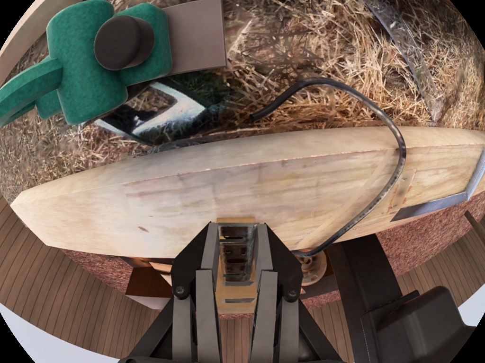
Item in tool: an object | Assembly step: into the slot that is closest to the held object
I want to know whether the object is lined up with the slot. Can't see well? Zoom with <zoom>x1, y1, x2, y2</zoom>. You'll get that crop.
<zoom>190, 220, 290, 320</zoom>
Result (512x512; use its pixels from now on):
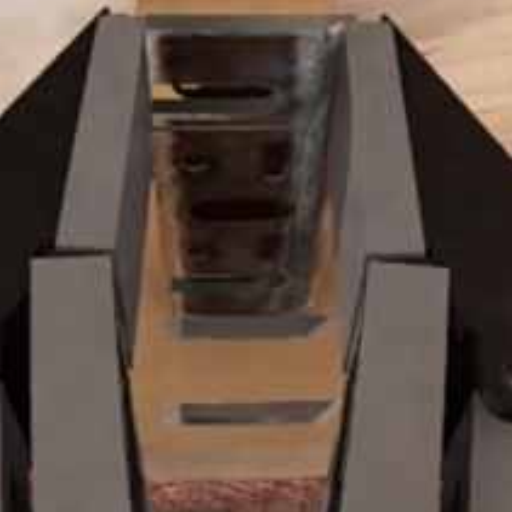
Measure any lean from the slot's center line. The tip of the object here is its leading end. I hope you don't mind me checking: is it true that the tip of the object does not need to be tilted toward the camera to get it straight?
Yes
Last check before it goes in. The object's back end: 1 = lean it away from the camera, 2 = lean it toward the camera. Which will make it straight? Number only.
2
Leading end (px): (244, 311)
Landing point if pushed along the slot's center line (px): (244, 313)
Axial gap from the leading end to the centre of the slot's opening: 1 mm
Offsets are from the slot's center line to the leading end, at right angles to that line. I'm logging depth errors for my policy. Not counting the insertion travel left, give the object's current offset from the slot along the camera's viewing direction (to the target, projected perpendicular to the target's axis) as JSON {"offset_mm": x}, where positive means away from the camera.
{"offset_mm": 3}
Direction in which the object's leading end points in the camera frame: [-0.03, 0.83, 0.56]
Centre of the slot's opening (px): (255, 327)
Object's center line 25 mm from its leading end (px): (246, 247)
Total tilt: 5 degrees
